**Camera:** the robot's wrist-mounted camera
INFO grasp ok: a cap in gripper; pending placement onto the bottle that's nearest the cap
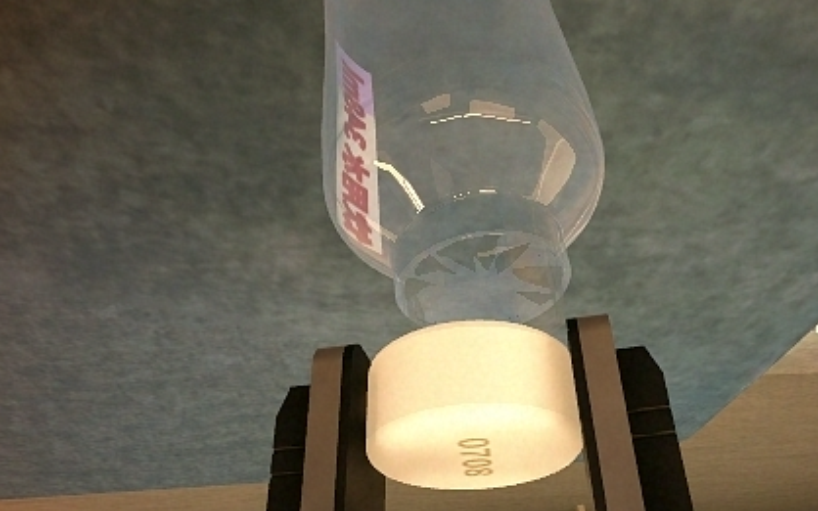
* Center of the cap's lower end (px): [471, 368]
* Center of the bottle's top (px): [489, 321]
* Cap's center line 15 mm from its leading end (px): [475, 449]
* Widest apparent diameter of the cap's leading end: 204 px
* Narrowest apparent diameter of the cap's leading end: 93 px
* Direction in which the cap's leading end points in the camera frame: [-0.06, -0.85, 0.52]
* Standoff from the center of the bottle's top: 10.1 mm
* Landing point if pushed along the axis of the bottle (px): [464, 320]
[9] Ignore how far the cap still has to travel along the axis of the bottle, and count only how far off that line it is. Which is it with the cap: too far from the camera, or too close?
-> Too close to the camera, 1.8 mm.
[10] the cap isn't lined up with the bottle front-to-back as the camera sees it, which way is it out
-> forward, toward the camera
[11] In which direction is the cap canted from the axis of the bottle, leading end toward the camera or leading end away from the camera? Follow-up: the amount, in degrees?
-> Toward, 1.3°
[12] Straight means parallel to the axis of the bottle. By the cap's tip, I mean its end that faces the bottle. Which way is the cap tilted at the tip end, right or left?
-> Right
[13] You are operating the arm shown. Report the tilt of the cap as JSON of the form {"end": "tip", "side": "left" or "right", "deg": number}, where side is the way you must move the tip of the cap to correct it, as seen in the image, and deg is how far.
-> {"end": "tip", "side": "left", "deg": 5.0}
